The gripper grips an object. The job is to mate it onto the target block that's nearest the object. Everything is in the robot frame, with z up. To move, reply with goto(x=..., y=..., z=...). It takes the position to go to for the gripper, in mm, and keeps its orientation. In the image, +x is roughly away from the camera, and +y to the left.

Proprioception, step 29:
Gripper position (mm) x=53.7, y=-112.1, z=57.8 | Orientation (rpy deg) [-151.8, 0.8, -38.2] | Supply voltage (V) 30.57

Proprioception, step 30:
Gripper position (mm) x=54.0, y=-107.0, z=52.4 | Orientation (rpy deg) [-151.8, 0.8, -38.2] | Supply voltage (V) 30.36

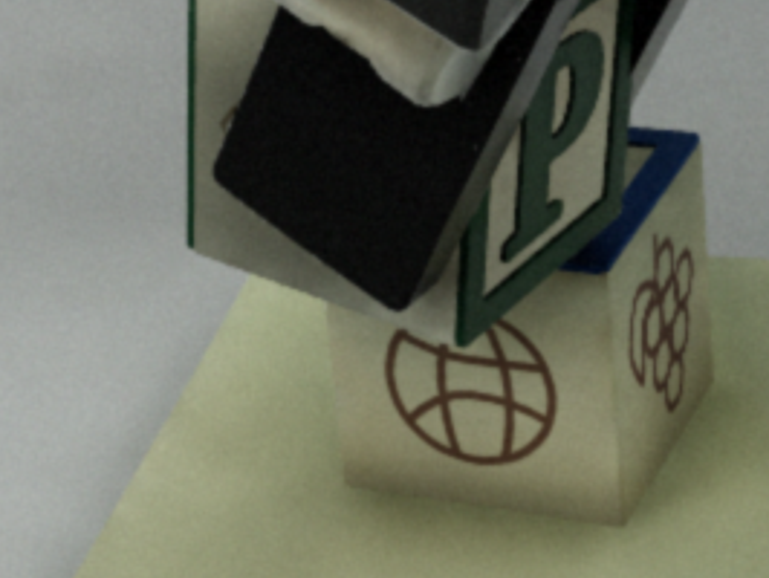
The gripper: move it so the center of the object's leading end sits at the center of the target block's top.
goto(x=70.2, y=-119.3, z=48.1)

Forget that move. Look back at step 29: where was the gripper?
x=53.7, y=-112.1, z=57.8

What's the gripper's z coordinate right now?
52.4

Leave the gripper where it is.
goto(x=54.0, y=-107.0, z=52.4)
